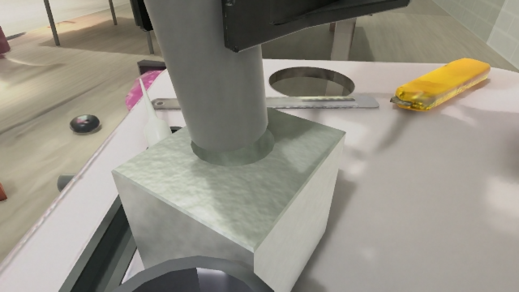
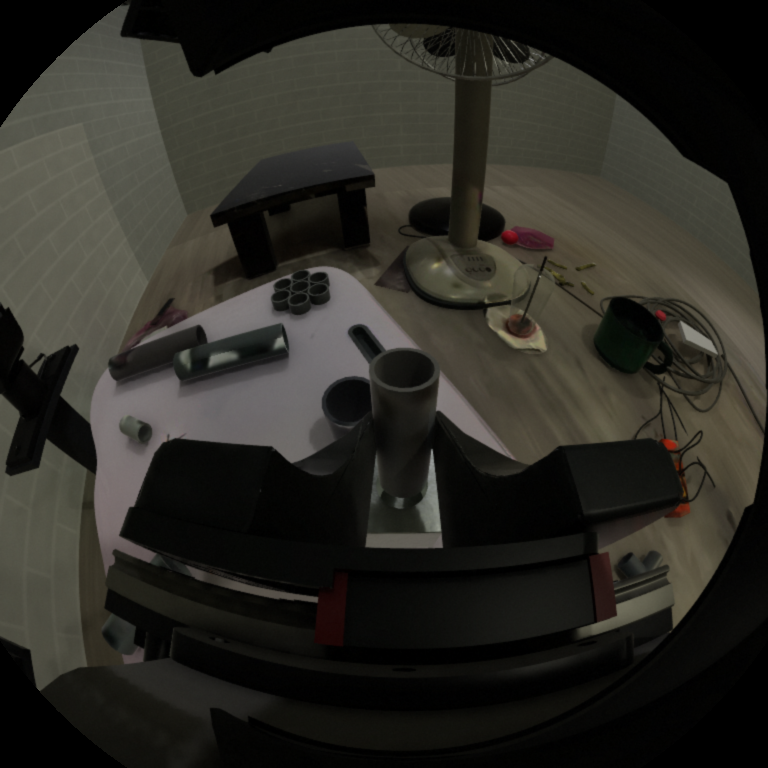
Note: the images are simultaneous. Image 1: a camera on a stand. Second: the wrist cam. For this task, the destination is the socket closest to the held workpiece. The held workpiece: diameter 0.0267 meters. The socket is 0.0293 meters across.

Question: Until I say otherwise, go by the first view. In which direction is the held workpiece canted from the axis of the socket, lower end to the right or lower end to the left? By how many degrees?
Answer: right, 7°
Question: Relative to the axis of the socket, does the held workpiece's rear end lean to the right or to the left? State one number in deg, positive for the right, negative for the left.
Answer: -7
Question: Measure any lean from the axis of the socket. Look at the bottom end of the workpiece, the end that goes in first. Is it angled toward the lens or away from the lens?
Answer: away
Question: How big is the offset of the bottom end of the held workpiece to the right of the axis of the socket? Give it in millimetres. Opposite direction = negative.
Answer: -1.4
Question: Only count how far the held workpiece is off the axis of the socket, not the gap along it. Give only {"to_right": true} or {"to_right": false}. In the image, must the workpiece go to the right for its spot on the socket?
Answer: {"to_right": true}
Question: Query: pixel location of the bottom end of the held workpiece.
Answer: (228, 123)
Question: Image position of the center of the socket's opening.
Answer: (233, 140)
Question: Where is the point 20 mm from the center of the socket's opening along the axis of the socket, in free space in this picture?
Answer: (231, 87)
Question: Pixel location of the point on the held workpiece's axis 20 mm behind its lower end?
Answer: (217, 70)
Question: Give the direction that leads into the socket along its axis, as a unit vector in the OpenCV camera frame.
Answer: [-0.02, 0.82, 0.57]
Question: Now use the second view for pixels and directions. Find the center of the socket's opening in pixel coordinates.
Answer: (402, 483)
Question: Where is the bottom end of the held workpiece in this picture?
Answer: (403, 476)
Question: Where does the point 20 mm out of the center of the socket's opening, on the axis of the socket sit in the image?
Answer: (402, 471)
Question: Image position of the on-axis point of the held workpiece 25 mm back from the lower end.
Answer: (403, 449)
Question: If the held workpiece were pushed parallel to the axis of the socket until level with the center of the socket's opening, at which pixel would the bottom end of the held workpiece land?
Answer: (403, 481)
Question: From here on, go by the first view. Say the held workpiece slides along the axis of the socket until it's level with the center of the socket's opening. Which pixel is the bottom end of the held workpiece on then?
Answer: (229, 141)
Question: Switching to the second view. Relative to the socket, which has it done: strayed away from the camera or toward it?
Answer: away
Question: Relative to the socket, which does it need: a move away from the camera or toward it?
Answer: toward
